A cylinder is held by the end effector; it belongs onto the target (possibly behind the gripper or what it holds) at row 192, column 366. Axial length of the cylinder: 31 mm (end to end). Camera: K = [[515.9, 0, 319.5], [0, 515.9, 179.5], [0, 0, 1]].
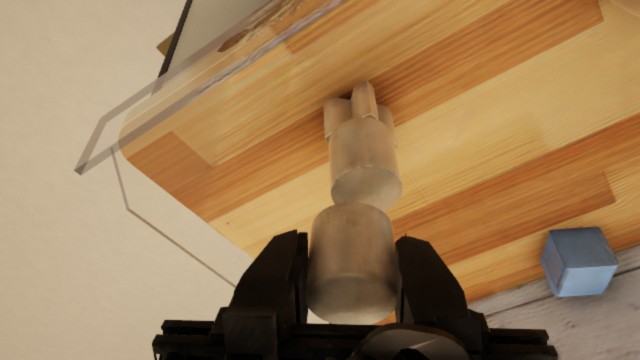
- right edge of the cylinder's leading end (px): [393, 227]
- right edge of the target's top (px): [403, 188]
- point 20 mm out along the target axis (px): [371, 231]
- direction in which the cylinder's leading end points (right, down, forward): [0.06, -0.68, 0.73]
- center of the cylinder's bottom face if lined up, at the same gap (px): [372, 241]
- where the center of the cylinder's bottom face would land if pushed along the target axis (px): [348, 180]
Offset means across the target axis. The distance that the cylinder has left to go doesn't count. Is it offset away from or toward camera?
Toward
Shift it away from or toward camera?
Away
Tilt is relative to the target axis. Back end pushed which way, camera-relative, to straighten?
Away from the camera.
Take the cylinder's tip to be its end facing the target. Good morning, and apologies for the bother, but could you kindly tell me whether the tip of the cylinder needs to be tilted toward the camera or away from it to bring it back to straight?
Toward
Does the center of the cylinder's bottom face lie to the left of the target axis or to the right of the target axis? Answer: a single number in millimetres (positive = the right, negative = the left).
-7
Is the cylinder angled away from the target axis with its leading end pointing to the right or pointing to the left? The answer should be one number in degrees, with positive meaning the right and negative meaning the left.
+4.2
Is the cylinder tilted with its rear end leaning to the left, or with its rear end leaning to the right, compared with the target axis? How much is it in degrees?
left, 4.2°
